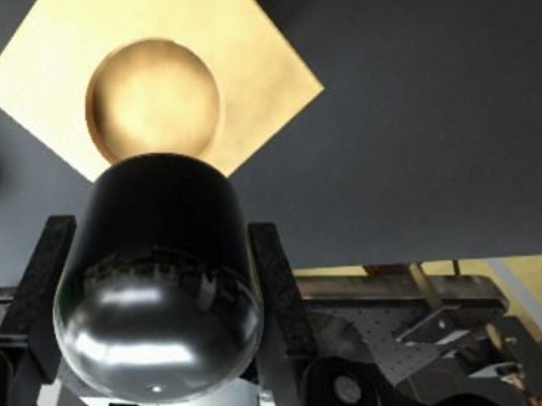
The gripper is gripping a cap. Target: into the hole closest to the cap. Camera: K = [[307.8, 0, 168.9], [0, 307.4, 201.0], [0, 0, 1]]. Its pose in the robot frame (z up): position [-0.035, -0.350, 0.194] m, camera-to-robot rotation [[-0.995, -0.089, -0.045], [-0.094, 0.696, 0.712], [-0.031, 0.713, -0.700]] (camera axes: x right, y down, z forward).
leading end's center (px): (163, 219)
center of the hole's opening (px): (155, 115)
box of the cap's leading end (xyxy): [85, 152, 241, 268]
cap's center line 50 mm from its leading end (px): (156, 376)
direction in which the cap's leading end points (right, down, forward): [0.01, -0.64, 0.77]
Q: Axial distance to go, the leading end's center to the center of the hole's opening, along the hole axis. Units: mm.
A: Hard to tell from nearly end-on: probably 21 to 35 mm. A side view would help.
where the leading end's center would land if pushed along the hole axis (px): (164, 186)
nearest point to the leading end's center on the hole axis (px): (151, 131)
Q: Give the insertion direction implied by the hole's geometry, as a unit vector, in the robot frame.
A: [0.00, 0.36, -0.93]
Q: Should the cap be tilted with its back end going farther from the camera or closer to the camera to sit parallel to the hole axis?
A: closer
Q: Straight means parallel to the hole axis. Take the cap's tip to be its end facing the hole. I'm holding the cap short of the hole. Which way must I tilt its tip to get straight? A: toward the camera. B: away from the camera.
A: B
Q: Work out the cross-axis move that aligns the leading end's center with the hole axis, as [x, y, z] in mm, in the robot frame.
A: [6.3, -27.5, -10.7]
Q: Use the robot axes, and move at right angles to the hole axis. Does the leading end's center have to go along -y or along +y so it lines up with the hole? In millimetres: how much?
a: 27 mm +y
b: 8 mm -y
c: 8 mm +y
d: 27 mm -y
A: d
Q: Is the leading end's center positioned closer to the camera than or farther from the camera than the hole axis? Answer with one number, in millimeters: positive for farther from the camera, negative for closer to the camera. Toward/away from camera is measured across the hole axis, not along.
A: +29
